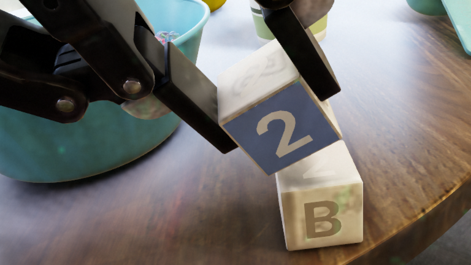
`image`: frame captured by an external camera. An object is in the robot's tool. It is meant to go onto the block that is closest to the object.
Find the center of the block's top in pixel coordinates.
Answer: (314, 163)
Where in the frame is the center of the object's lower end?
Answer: (297, 132)
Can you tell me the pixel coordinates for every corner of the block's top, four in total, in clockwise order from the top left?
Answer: (271, 148), (343, 138), (364, 181), (279, 192)
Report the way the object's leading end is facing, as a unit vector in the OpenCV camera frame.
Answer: [0.57, 0.62, 0.54]
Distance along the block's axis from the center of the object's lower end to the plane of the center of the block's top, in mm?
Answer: 16 mm
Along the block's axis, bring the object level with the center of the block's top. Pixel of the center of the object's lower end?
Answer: (300, 167)
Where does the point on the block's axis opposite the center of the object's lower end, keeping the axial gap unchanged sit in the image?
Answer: (311, 128)
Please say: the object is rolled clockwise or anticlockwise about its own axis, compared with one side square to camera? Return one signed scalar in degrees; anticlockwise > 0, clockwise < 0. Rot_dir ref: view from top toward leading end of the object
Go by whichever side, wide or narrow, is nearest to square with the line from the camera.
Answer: -14.7
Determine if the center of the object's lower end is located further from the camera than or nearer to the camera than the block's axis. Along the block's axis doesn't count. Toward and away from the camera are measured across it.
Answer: Nearer
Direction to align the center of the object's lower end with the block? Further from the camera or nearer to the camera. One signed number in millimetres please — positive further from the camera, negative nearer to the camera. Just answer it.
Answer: 2
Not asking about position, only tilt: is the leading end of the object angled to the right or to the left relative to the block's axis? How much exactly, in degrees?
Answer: 25.0 degrees right
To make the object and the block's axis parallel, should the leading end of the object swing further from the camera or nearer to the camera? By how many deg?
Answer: 12.6 degrees nearer
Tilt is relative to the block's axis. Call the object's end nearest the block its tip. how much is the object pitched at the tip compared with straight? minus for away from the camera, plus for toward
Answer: -12.6°
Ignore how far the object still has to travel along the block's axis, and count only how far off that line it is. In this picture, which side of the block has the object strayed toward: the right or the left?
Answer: It has strayed toward the left.
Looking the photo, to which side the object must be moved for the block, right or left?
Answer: Right
